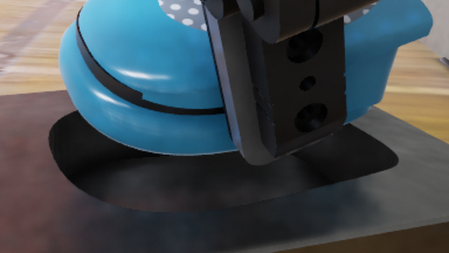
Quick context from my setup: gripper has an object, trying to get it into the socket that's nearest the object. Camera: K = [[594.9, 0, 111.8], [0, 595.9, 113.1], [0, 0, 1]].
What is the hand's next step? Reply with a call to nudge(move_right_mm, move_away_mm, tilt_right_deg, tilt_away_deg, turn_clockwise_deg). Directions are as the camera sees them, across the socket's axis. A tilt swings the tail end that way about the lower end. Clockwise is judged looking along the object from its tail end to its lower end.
nudge(1.6, -13.0, -7, 12, 0)
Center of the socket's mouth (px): x=211, y=138
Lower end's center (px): x=208, y=81
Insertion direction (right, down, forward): [-0.01, 0.93, 0.37]
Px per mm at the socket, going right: 4.3
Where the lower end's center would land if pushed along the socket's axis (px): x=206, y=118
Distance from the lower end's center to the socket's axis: 13 mm
